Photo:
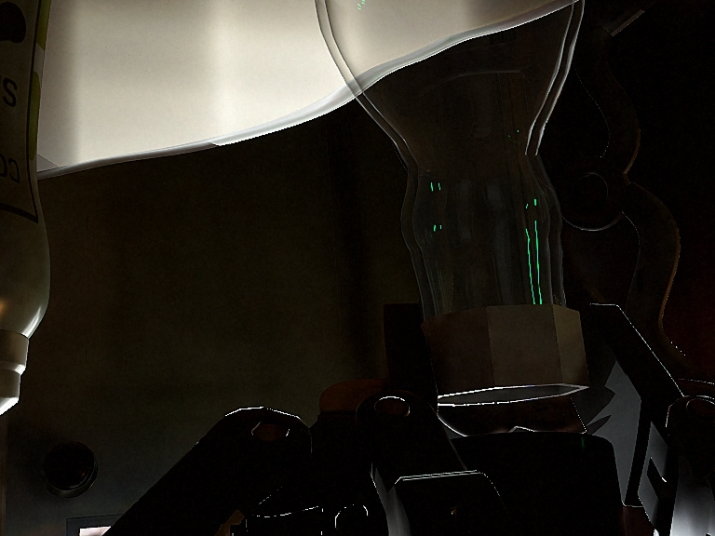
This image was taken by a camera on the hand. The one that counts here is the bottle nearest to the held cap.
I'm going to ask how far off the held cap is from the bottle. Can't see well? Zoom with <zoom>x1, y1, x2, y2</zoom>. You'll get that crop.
<zoom>340, 216, 660, 536</zoom>
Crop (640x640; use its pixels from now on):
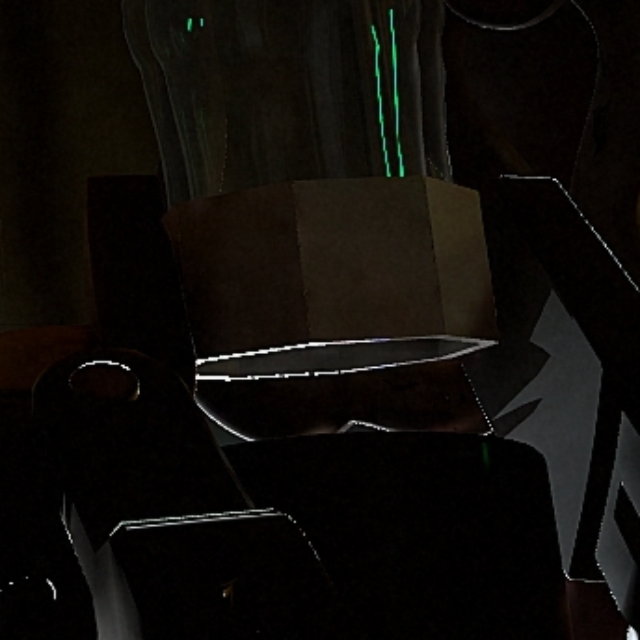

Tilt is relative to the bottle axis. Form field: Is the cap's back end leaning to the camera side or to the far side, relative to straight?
The back end leans 7.4° to the camera side.

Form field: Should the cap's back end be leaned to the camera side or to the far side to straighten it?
The back end should be leaned 7.4° to the far side.

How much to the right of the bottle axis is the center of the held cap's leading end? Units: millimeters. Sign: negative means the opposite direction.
0.3

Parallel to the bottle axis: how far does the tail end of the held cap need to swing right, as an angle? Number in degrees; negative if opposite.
1.7

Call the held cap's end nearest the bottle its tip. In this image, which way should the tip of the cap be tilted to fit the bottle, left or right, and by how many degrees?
Left, 1.7 degrees
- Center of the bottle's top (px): (328, 359)
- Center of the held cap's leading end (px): (344, 464)
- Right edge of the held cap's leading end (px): (548, 453)
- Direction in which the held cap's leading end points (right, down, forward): [-0.02, -0.93, 0.37]
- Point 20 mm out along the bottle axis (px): (356, 587)
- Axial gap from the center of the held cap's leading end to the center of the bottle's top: 9.4 mm
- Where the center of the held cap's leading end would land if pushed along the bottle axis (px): (331, 359)
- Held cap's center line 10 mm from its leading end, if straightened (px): (358, 580)
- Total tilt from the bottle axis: 7.6°
